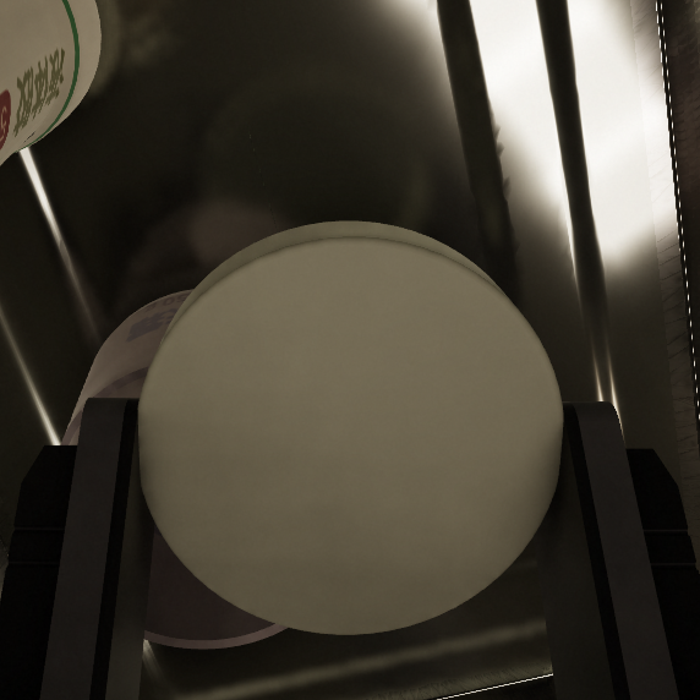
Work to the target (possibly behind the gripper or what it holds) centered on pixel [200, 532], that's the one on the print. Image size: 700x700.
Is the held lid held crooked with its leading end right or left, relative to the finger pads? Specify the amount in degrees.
0 degrees
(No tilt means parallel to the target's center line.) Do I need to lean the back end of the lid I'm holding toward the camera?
No.
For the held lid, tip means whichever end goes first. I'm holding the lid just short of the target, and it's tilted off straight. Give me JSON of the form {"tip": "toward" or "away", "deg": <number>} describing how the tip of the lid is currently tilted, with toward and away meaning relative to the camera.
{"tip": "away", "deg": 8}
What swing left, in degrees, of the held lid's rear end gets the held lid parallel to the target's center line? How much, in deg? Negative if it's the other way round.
-1
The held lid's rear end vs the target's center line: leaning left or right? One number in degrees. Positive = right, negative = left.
-1
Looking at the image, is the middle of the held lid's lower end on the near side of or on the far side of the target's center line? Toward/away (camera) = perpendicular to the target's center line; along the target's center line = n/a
near side
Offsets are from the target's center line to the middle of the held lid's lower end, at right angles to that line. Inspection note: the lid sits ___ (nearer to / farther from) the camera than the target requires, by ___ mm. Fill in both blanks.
Nearer to, 24 mm
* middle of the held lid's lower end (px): [345, 415]
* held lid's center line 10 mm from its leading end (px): [349, 445]
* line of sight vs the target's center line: 37 degrees
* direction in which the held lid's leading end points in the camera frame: [-0.01, -0.28, 0.96]
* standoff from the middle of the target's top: 6 mm
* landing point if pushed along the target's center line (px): [343, 394]
